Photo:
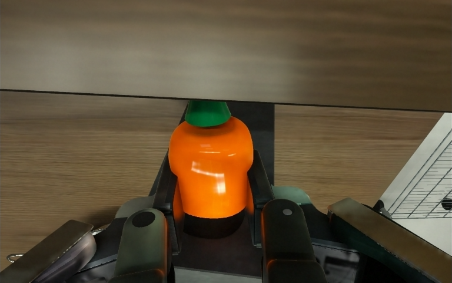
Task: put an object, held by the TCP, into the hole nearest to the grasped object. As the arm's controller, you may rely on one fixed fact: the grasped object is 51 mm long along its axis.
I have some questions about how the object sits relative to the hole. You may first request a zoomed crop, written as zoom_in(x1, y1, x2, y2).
zoom_in(80, 23, 340, 283)
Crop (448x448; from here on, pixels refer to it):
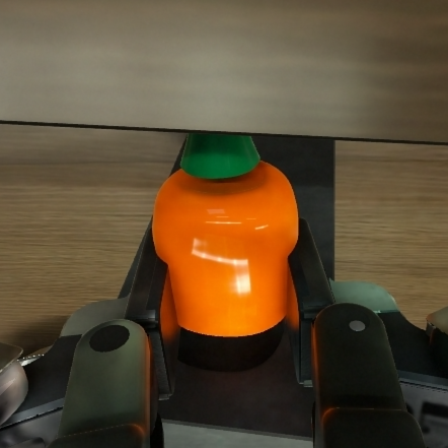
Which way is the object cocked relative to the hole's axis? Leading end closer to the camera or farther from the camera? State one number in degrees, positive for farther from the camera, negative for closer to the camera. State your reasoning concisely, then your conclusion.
If it were straight, the object would be seen about 38° from end-on
It's seen about 49° from end-on
Its back end leans 49 - 38 = 11° farther from the camera, so its leading end points closer to the camera
=> -11
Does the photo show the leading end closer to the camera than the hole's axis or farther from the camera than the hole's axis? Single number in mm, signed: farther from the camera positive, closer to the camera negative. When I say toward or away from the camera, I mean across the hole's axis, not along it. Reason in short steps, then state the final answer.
Leading end at (231, 295), hole at (224, 317)
Gap along the axis ≈ 20.0 mm
Pushed straight in, it lands at (235, 339)
Its miss has a component of 23.3 px closer to the camera
Scale that way ≈ 2.96 px/mm
Offset = 23.3 / 2.96 = 7.9 mm
=> -7.9
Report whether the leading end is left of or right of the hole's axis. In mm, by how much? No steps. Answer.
Right, 2.4 mm
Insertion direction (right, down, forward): [0.03, 0.75, 0.66]
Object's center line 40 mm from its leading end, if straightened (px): (219, 171)
